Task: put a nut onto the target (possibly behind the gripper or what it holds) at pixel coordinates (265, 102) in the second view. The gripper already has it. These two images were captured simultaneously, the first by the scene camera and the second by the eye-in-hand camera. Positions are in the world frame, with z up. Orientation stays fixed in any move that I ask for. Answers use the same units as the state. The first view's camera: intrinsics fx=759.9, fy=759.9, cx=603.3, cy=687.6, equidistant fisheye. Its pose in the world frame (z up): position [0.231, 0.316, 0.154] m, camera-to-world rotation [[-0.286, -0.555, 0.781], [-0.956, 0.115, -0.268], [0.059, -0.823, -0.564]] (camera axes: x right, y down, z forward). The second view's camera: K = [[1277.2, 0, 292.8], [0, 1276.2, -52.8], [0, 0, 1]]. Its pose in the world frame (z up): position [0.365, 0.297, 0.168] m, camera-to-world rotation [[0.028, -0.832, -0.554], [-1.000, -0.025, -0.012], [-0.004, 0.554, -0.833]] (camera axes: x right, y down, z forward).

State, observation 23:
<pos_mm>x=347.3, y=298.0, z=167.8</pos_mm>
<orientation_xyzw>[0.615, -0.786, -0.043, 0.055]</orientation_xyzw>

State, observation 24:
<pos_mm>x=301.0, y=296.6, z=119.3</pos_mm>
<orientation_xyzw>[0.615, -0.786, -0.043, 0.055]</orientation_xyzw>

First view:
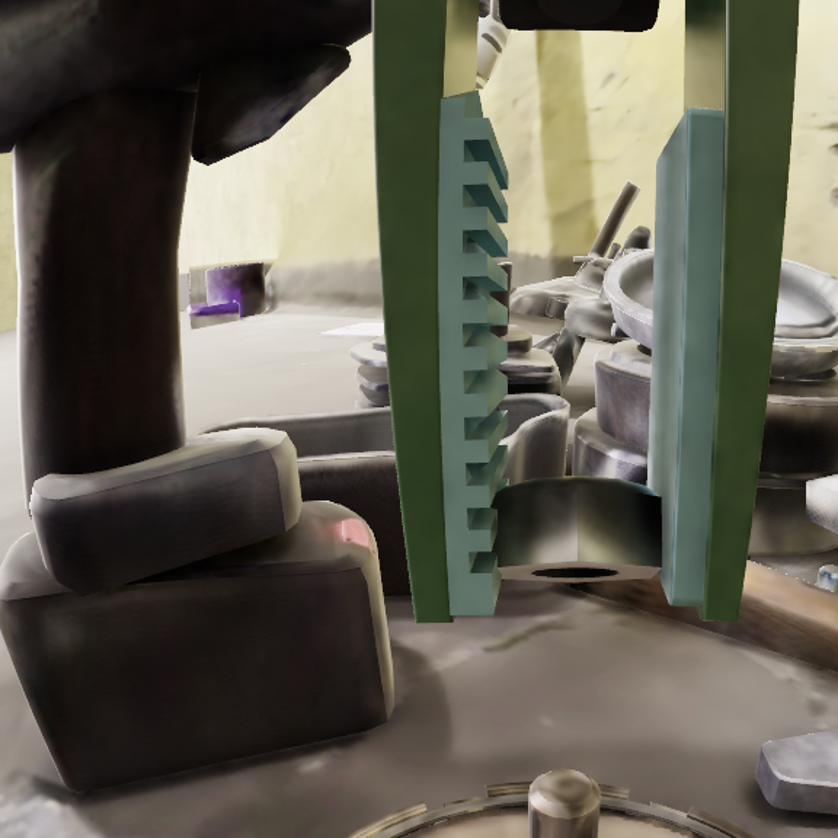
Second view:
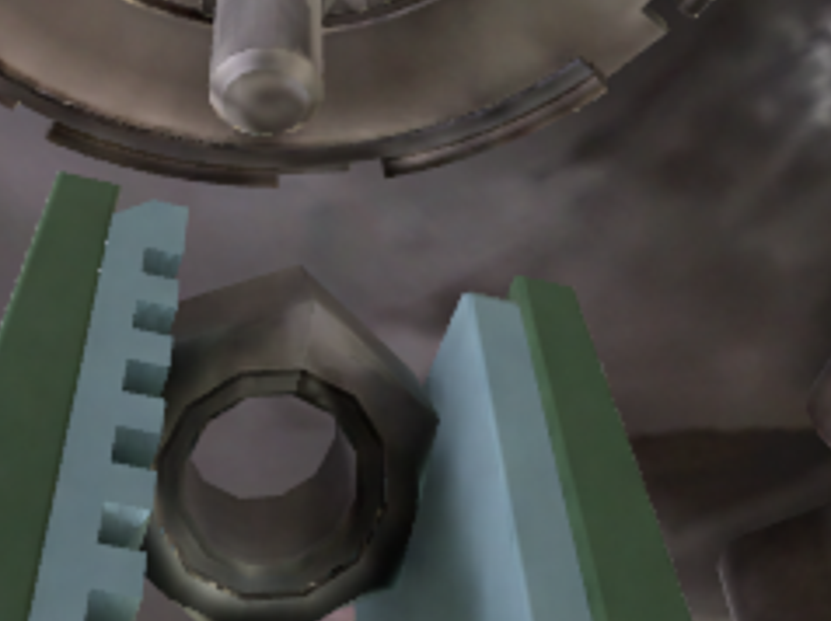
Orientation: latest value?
[0.615, -0.786, -0.043, 0.055]
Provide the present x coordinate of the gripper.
301.0 mm
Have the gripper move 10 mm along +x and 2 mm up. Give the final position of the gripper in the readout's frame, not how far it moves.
x=311.0, y=296.6, z=121.3
